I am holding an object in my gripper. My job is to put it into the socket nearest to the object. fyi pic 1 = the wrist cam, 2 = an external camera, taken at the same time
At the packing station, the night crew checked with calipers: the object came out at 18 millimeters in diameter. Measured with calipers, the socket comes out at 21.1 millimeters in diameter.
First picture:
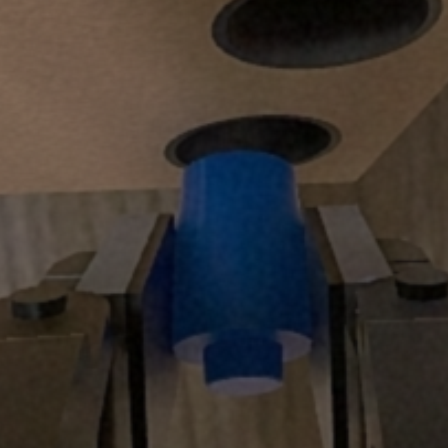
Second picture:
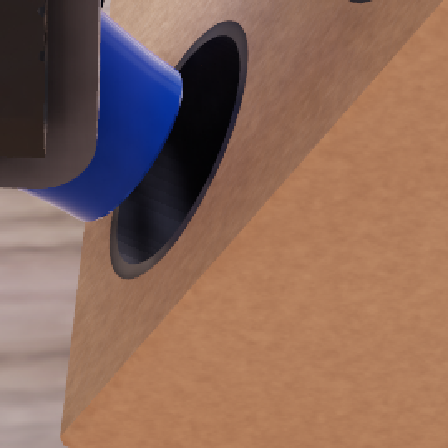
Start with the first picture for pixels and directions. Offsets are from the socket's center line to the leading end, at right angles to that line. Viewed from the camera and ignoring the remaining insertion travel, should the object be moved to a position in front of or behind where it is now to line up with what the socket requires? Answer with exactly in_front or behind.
in_front
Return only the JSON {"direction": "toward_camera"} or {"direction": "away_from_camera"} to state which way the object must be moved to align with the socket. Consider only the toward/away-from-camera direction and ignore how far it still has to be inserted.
{"direction": "toward_camera"}
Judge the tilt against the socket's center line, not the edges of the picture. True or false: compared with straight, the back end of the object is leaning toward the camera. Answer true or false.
true
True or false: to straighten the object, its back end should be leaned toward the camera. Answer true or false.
false
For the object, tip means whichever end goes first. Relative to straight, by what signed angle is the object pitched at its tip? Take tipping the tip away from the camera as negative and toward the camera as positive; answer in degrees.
-7°
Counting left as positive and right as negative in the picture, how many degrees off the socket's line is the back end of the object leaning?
3°
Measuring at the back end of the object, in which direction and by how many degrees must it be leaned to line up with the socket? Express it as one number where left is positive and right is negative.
-3°
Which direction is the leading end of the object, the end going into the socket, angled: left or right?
right
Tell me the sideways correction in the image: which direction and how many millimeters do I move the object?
Right, 2 mm
